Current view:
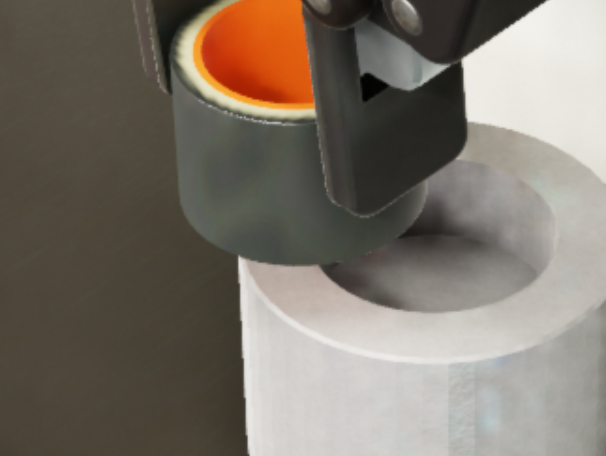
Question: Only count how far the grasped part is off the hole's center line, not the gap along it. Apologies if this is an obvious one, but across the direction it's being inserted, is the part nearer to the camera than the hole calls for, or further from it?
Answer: nearer

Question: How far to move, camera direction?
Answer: 4.9 mm away from the camera.

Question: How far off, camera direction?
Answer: 4.9 mm too close to the camera.

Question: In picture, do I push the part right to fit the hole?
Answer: Yes
